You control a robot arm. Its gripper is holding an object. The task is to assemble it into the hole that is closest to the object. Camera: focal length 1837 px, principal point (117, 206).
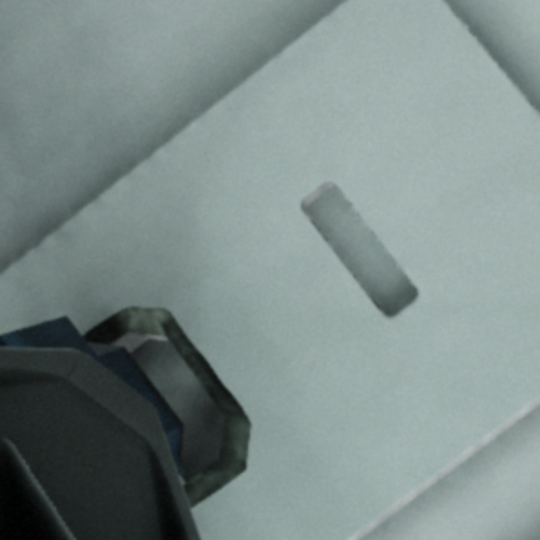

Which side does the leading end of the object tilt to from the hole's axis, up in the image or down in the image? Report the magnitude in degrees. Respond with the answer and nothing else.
13° up

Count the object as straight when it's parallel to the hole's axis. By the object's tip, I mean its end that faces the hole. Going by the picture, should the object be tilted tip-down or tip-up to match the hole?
tip-down

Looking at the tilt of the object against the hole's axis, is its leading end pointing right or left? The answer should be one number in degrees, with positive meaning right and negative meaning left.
+9

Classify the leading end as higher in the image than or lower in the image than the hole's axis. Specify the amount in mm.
1 mm lower

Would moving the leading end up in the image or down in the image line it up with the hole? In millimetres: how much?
1 mm up
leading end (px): (126, 408)
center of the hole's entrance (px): (161, 401)
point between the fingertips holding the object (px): (55, 425)
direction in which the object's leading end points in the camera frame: [0.40, -0.07, 0.91]
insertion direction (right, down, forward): [0.26, 0.16, 0.95]

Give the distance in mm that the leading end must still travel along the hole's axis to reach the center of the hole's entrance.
Can't tell exactly when looking along the axis: roughly 0 to 19 mm. A look from the side would settle it.
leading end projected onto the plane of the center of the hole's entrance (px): (136, 411)
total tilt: 16°
